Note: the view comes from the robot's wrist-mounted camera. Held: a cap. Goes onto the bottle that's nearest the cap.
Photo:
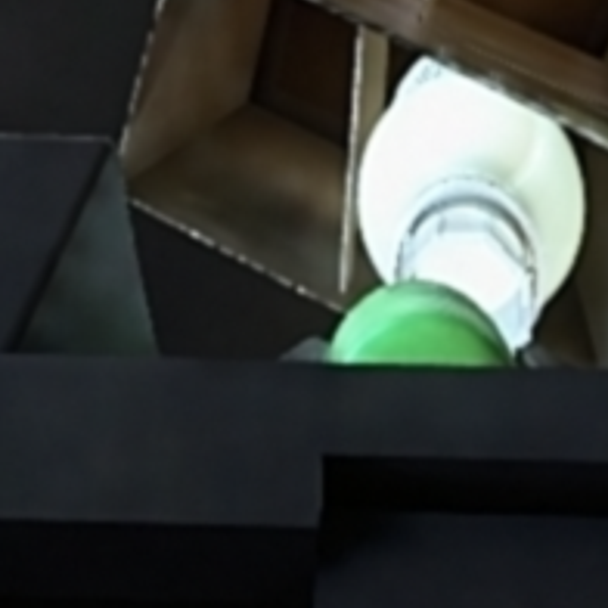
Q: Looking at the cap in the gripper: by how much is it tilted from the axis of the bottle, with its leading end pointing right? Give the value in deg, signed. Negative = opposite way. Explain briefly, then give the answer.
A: Leading end at (419, 392)
10 mm back along its center line: (423, 418)
If it were straight, that would be at (414, 428)
The difference has a component of 7.6 px right
At about 8.34 px/mm, that's 7.6 / 8.34 = 0.9 mm
Its tail end leans asin(0.9 / 10) = 5° that way, so its leading end points left
So: -5

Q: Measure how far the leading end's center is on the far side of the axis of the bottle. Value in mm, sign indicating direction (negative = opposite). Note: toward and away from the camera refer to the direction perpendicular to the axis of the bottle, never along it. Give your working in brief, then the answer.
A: Leading end at (419, 392), bottle at (463, 306)
Gap along the axis ≈ 17.4 mm
Pushed straight on, it lands at (426, 342)
Its miss has a component of 42.7 px away from the camera
Scale that way ≈ 7.74 px/mm
Offset = 42.7 / 7.74 = 5.5 mm
So: 5.5

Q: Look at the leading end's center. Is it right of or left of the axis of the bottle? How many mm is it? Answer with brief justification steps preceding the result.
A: Leading end at (419, 392), bottle at (463, 306)
Gap along the axis ≈ 17.4 mm
Pushed straight on, it lands at (426, 342)
Its miss has a component of 33.1 px left
Scale that way ≈ 6.85 px/mm
Offset = 33.1 / 6.85 = 4.8 mm
So: Left, 4.8 mm

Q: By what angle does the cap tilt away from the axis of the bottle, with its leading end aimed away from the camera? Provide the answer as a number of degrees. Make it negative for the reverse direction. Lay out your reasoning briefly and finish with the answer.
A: Leading end at (419, 392)
10 mm back along its center line: (423, 418)
If it were straight, that would be at (414, 428)
The difference has a component of 10.7 px toward the camera
At about 9.65 px/mm, that's 10.7 / 9.65 = 1.1 mm
Its tail end leans asin(1.1 / 10) = 6° that way, so its leading end points away from the camera
So: 6
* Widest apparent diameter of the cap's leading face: 237 px
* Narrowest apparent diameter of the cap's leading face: 195 px
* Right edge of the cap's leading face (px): (517, 409)
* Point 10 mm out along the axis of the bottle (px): (462, 330)
